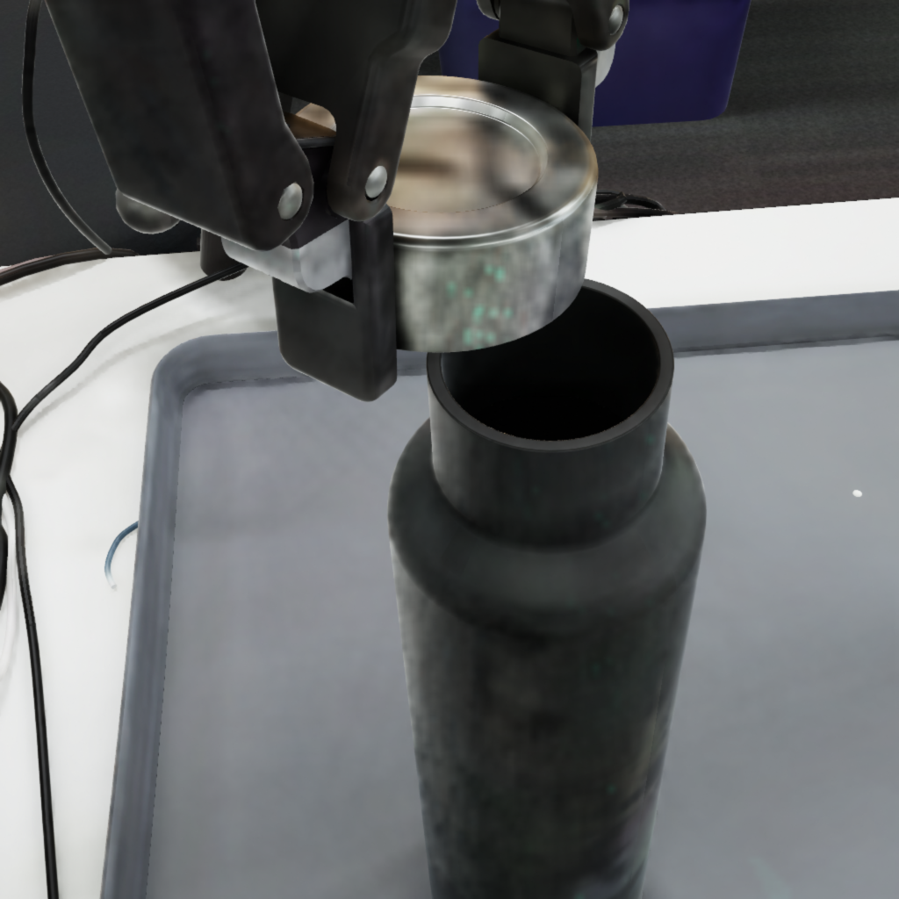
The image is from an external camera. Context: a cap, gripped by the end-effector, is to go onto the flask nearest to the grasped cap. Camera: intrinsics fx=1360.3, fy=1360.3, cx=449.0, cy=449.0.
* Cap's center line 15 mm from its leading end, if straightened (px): [427, 194]
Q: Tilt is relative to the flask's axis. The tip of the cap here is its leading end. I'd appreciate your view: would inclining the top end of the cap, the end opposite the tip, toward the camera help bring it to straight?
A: Yes
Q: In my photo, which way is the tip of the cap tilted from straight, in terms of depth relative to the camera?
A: Toward the camera
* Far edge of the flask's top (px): [544, 272]
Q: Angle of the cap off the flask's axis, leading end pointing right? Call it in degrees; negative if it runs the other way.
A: -4.3
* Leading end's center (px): [431, 258]
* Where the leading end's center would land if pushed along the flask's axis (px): [437, 355]
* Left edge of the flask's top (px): [424, 360]
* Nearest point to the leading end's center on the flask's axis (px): [551, 259]
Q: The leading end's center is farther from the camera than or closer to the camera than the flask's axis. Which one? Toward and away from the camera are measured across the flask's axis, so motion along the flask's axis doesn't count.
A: Farther
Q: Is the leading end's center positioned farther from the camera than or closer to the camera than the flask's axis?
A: Farther
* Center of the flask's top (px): [549, 357]
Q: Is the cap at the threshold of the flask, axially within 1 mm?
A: No
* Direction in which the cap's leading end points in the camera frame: [-0.04, 0.73, 0.68]
